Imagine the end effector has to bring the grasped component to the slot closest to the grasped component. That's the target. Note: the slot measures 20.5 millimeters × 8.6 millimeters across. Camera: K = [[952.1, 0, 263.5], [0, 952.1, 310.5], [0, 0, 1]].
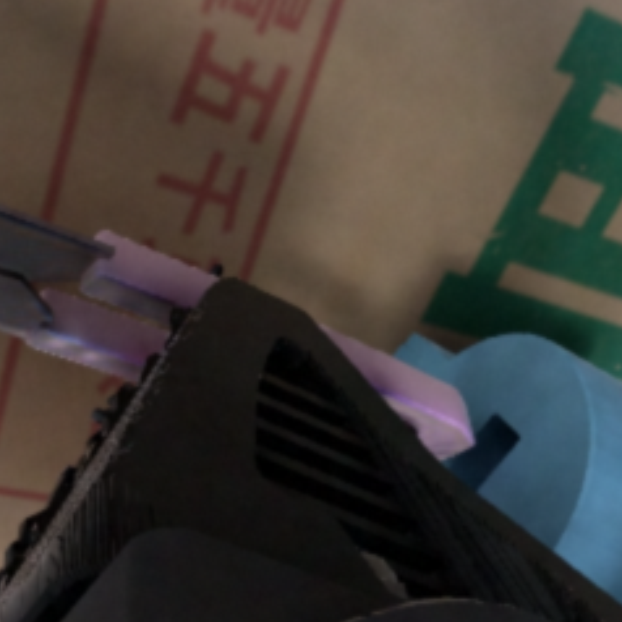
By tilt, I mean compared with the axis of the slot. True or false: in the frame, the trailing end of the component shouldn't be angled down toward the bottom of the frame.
True
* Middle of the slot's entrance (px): [470, 469]
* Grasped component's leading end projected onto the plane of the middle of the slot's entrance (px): [466, 444]
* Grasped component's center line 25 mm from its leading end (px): [331, 392]

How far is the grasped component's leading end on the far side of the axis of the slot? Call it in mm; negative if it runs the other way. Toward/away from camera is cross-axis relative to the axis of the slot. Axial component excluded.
+3.6
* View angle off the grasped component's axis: 48 degrees

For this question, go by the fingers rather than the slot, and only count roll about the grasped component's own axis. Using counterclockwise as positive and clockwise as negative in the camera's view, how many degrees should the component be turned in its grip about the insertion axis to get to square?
+20°

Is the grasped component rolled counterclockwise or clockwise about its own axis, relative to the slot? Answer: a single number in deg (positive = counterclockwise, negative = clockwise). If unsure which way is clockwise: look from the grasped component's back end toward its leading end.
-29

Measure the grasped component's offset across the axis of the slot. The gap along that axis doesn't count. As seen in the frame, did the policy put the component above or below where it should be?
Above

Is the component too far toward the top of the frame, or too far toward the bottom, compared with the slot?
Too far toward the top
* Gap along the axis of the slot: 3.7 mm
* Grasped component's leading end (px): [449, 436]
